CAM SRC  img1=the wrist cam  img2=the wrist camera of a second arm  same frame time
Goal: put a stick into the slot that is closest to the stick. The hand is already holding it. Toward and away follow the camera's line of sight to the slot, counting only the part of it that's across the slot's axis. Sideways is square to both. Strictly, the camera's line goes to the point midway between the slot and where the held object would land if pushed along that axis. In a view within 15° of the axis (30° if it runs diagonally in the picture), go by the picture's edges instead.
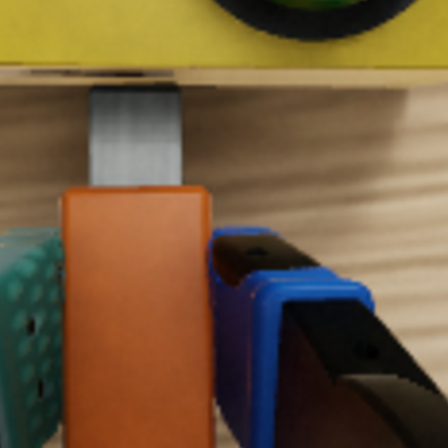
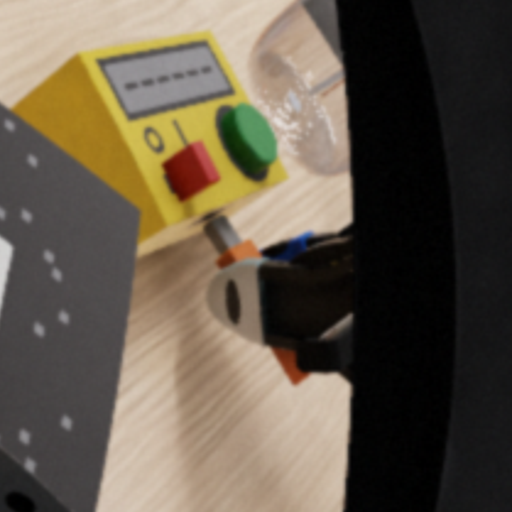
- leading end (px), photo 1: (135, 85)
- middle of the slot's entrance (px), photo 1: (83, 73)
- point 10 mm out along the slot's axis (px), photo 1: (84, 149)
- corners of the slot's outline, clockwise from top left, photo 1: (22, 71), (137, 72), (140, 75), (32, 74)
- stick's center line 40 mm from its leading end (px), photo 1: (139, 380)
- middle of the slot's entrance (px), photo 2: (208, 216)
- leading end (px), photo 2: (212, 220)
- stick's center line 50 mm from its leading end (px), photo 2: (282, 326)
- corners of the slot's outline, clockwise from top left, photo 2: (193, 224), (206, 215), (224, 208), (210, 217)
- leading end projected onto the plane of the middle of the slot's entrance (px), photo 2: (210, 217)
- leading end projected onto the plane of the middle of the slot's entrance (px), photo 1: (135, 75)

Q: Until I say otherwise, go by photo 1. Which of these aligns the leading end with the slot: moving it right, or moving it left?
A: left

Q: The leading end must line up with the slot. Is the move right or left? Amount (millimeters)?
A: left, 7.0 mm

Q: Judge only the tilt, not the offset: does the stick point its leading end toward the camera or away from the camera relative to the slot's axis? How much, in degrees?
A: away, 10 deg

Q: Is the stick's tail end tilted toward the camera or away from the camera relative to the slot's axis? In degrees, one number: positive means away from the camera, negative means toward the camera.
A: -10

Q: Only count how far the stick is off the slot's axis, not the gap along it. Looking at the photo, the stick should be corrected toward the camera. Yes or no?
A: Yes

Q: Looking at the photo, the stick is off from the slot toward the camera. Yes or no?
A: No

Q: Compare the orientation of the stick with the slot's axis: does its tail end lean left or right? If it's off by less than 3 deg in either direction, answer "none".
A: none

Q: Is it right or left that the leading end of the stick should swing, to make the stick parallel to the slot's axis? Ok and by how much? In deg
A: 0 deg

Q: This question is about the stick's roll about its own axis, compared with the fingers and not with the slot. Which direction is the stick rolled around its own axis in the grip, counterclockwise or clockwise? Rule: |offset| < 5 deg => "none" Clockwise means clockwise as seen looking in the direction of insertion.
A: none
